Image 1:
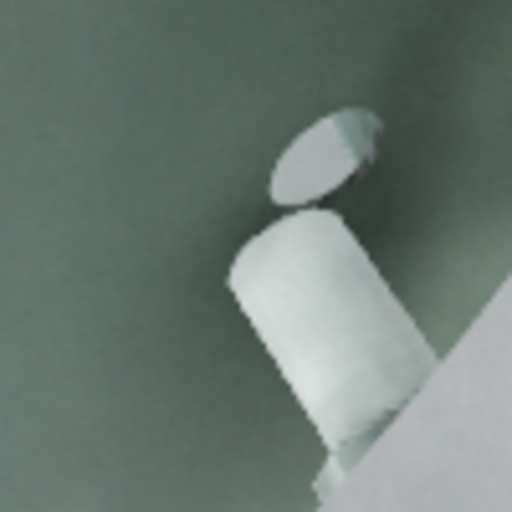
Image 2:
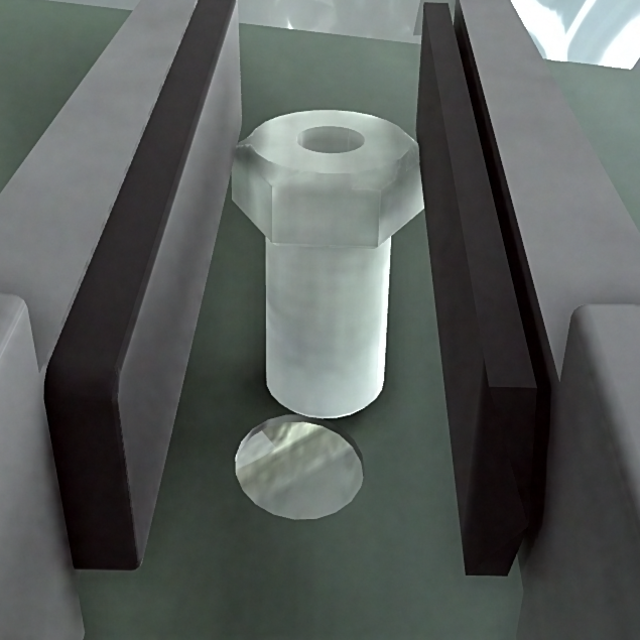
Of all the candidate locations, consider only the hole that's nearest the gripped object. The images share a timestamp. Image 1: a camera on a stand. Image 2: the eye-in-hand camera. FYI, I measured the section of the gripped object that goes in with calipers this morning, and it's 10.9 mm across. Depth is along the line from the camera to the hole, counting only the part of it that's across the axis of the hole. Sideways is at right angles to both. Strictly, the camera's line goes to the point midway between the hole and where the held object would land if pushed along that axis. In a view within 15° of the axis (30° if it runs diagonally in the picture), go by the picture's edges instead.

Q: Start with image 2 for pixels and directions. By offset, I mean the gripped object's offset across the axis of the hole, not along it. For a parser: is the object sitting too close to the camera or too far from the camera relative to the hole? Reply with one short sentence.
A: It is too far from the camera.
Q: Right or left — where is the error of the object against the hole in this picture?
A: Right
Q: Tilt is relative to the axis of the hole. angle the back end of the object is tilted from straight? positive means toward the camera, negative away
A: -7°
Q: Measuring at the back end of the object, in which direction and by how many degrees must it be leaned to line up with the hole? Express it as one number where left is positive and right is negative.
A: -5°
